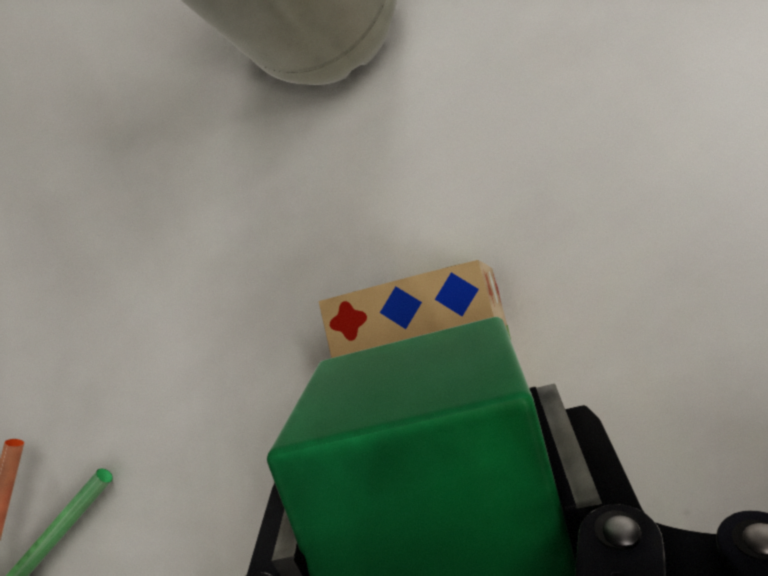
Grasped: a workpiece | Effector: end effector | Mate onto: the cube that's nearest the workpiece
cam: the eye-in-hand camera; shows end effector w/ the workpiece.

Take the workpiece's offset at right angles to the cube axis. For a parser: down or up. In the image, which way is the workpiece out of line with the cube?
down
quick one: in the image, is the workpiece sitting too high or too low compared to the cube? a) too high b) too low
b
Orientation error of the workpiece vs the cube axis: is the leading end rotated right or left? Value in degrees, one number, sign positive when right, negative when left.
-9
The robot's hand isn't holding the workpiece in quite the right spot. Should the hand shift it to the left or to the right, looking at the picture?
It should shift it to the left.
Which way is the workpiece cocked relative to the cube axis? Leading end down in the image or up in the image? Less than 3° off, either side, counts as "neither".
up
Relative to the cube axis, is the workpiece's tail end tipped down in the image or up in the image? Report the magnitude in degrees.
down, 15°
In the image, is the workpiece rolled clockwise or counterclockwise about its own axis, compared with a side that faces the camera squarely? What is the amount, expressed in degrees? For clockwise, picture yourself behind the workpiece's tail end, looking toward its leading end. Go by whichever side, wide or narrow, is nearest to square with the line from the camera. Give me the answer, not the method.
counterclockwise, 17°
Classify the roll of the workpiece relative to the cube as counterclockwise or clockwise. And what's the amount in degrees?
0°
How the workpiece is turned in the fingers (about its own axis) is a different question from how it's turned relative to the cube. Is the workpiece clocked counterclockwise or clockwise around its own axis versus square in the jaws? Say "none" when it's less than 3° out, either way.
none
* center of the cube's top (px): (415,363)
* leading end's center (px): (432,422)
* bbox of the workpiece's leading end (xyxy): [317, 313, 545, 519]
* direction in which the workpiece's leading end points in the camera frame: [0.09, -0.23, 0.97]
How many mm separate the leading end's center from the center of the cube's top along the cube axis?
Can't tell exactly when looking along the axis: probably 14 to 32 mm. A look from the side would settle it.
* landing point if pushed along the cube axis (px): (443,408)
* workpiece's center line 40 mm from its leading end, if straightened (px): (397,462)
